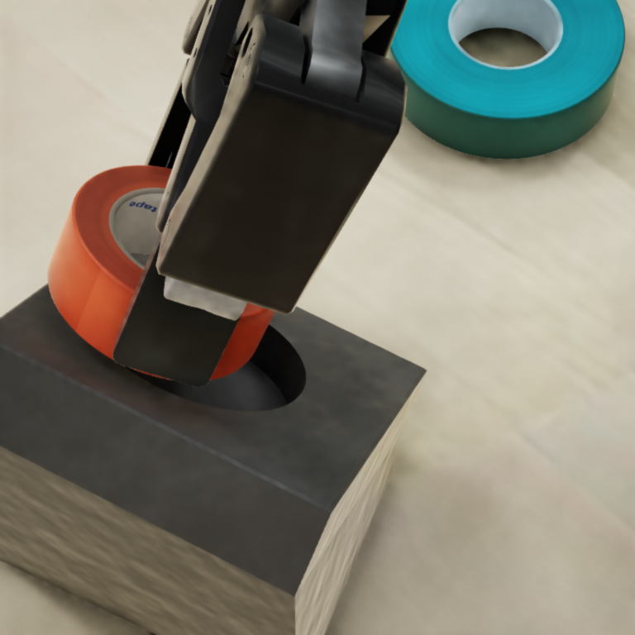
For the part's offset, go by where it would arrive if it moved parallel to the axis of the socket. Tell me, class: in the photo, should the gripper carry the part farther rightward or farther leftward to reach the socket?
It should carry it farther rightward.
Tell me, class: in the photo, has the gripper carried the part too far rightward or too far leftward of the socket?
It has carried it too far leftward.
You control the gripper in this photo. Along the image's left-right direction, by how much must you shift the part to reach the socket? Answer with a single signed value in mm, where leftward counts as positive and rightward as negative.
-13.3 mm
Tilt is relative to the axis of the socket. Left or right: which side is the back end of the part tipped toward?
Right
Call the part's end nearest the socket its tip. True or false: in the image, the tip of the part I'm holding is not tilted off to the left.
False
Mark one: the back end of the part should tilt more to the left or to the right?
left
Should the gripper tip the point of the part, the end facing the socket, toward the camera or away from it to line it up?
Toward the camera
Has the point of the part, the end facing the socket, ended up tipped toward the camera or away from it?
Away from it
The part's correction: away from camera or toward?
Away from the camera.
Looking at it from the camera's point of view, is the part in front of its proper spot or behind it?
front
